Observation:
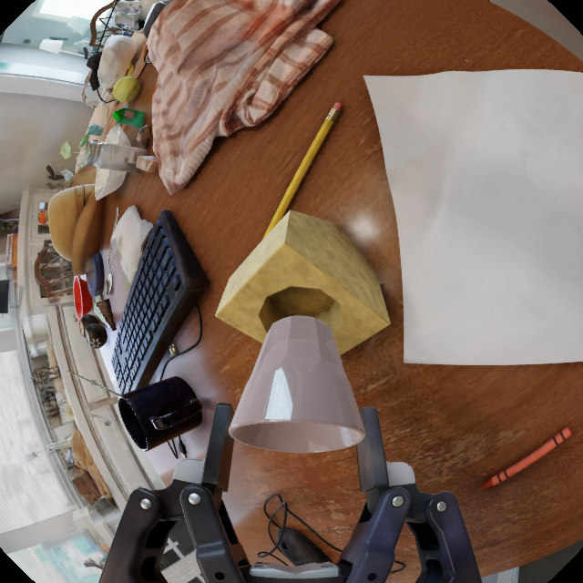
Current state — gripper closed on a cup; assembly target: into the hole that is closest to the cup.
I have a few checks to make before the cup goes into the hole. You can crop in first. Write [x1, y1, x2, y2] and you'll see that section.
[200, 250, 430, 480]
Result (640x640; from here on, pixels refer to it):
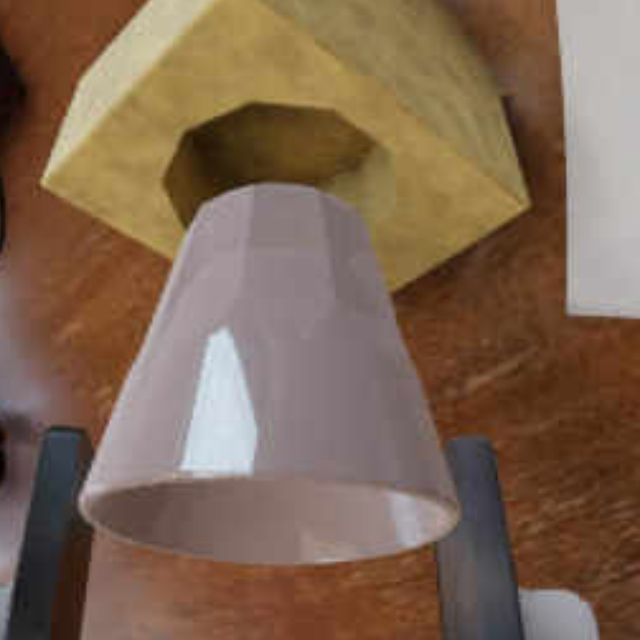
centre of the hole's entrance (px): (280,192)
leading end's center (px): (278,238)
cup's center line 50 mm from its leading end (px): (270,489)
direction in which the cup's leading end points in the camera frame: [0.04, -0.70, 0.71]
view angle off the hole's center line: 46°
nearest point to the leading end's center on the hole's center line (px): (278,231)
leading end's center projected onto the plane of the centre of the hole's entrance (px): (280,199)
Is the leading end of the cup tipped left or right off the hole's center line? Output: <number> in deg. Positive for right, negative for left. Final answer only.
-1
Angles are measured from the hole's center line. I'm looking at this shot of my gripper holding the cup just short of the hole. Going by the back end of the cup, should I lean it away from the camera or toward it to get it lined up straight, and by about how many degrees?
Toward the camera, 5°
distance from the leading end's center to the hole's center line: 0.20 cm
